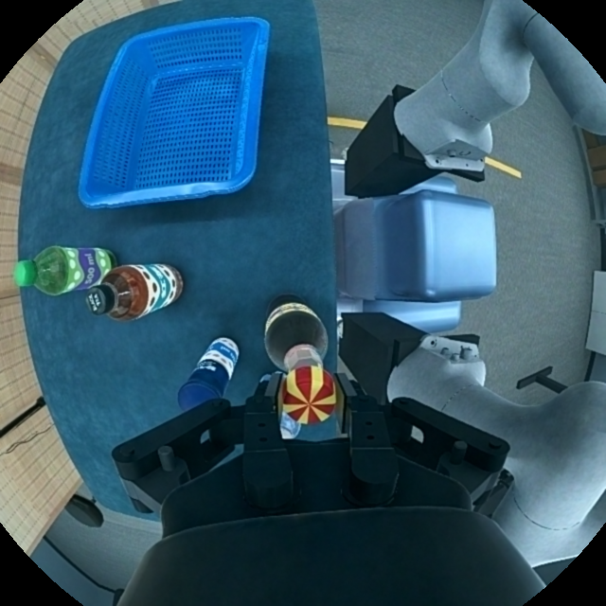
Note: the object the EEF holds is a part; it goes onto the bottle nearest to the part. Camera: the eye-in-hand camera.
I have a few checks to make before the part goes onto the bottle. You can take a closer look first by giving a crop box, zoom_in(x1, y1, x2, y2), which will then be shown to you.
zoom_in(250, 330, 350, 430)
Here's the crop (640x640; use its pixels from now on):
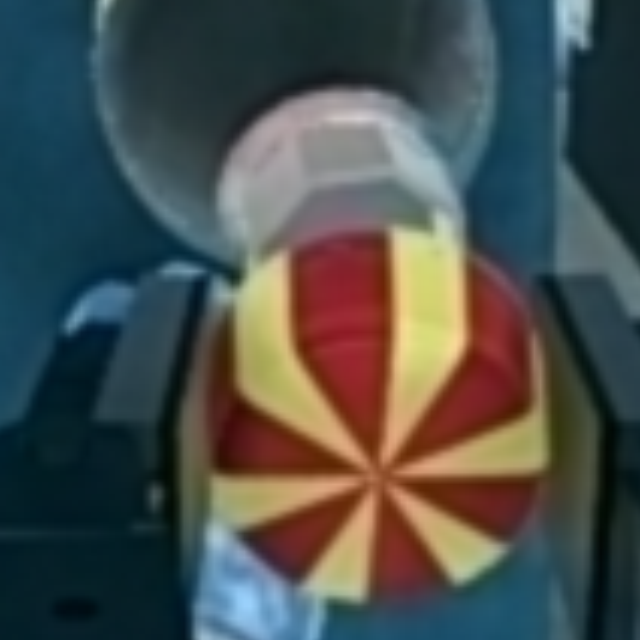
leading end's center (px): (373, 374)
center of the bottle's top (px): (360, 270)
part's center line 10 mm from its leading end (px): (376, 429)
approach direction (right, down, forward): [-0.12, -0.15, 0.98]
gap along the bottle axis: 28.8 mm
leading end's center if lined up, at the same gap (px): (399, 391)
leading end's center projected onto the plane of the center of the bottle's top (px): (338, 255)
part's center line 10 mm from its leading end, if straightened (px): (389, 425)

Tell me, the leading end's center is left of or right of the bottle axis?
left

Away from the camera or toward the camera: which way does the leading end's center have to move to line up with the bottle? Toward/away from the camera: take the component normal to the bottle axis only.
away

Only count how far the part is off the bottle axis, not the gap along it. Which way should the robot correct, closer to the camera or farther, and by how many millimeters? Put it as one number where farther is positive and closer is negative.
+2.6 mm
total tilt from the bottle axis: 7 degrees
